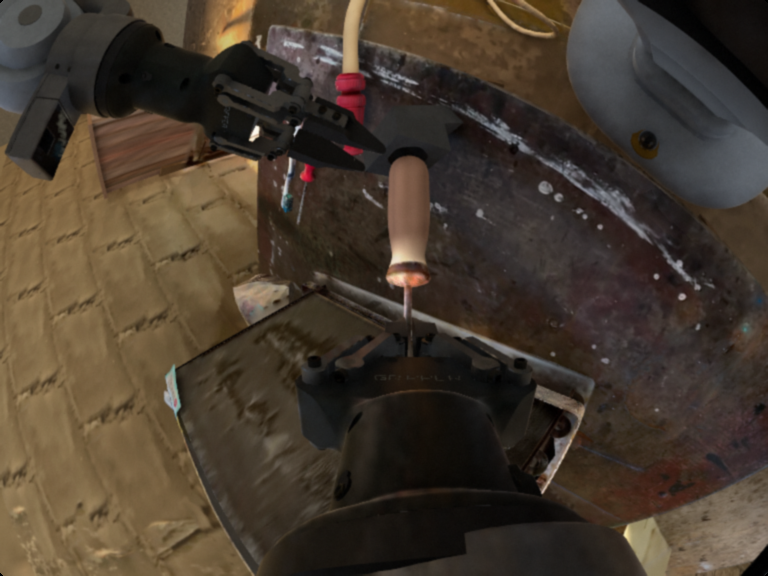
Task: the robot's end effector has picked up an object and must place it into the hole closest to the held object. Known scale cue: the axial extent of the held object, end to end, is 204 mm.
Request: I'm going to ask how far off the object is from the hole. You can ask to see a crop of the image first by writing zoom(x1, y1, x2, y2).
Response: zoom(340, 100, 510, 270)
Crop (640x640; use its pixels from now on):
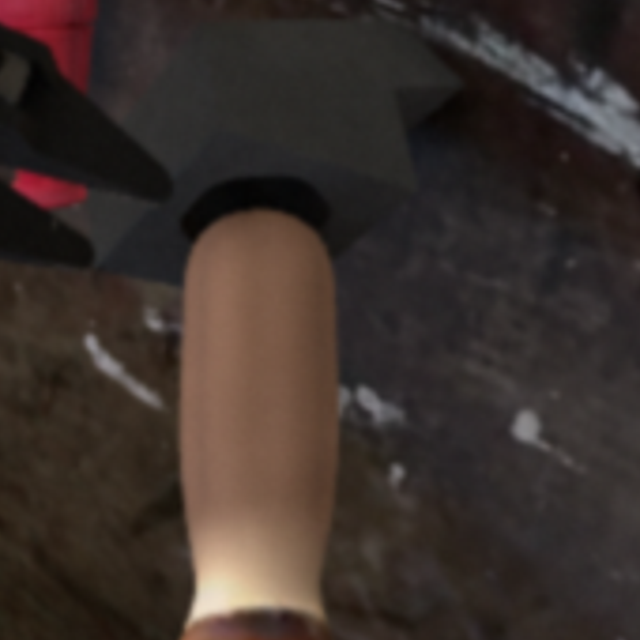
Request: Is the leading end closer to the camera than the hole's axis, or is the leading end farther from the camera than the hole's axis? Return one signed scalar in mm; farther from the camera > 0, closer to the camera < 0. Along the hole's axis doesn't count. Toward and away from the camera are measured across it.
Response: +0.1
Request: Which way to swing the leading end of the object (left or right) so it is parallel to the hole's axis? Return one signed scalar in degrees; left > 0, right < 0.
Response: +7
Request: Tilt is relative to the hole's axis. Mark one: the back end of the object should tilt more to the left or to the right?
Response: right
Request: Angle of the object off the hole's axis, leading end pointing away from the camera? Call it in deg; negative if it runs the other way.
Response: +1
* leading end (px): (259, 232)
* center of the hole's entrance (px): (255, 218)
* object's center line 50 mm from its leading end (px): (260, 436)
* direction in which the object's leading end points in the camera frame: [0.02, -0.97, 0.22]
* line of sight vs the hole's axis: 55 degrees
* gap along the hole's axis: 3.8 mm
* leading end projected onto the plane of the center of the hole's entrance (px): (256, 218)
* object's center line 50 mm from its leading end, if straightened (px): (290, 435)
